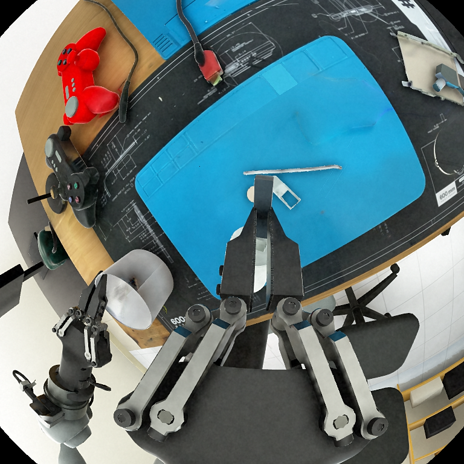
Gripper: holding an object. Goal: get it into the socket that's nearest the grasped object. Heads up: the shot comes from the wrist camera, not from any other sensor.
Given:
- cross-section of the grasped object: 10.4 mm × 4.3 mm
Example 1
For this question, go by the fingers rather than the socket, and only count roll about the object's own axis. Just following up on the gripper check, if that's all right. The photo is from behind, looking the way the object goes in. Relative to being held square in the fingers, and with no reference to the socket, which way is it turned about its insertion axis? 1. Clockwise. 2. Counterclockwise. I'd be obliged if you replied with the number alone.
1
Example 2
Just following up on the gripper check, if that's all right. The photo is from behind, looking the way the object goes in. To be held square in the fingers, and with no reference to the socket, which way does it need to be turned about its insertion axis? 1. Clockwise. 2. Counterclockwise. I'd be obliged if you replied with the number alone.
2
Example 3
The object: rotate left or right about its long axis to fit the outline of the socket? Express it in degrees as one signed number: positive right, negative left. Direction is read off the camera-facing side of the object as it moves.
-4.2
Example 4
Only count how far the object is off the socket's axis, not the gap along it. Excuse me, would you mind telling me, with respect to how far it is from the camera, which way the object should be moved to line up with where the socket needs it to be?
Nearer the camera
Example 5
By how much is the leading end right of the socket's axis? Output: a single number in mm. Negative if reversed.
+1.9
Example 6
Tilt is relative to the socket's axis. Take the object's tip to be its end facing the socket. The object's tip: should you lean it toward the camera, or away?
toward
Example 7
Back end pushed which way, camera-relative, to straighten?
Away from the camera.
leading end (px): (260, 235)
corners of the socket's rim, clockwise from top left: (246, 236), (267, 242), (264, 252), (243, 245)
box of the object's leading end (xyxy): [252, 232, 268, 239]
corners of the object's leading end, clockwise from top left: (253, 232), (268, 234), (267, 239), (252, 236)
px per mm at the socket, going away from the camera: 1.2
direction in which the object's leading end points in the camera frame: [0.06, 0.61, 0.79]
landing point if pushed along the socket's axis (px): (259, 240)
